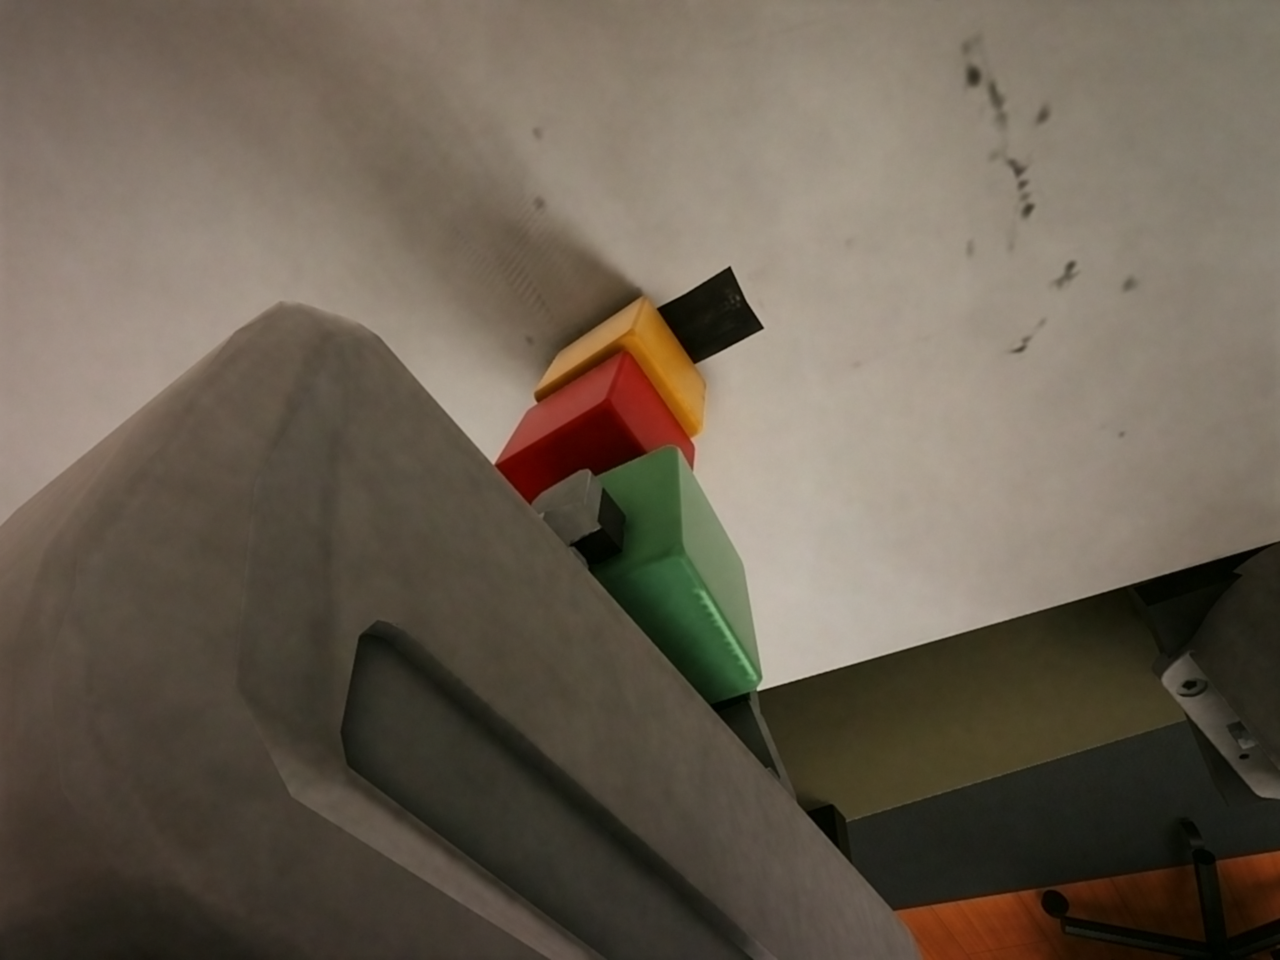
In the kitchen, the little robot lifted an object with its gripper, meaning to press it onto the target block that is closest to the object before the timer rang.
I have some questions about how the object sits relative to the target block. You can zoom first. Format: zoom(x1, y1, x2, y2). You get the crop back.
zoom(390, 250, 930, 790)
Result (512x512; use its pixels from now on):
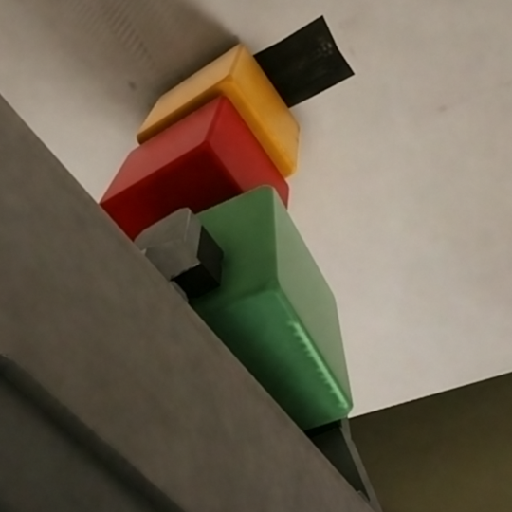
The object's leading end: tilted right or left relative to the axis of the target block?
Left
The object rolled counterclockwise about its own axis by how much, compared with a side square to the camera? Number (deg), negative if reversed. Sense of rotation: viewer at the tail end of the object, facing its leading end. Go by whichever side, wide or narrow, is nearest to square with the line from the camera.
+29.5
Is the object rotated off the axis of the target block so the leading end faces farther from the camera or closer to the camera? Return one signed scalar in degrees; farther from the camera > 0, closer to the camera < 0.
0.0
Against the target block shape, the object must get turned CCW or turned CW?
CCW
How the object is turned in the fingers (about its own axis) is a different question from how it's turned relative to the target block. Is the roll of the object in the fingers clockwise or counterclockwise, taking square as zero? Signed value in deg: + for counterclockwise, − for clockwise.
-6.6
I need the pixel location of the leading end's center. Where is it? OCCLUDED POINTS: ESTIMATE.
(235, 270)
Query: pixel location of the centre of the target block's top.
(188, 230)
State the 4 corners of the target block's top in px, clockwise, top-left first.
(92, 209), (205, 142), (286, 252), (174, 306)
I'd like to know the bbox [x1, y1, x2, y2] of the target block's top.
[92, 142, 286, 306]
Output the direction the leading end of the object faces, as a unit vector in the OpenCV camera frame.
[0.02, -0.53, 0.85]
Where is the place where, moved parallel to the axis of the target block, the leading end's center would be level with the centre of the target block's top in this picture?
(242, 235)
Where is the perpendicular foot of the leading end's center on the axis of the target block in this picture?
(177, 264)
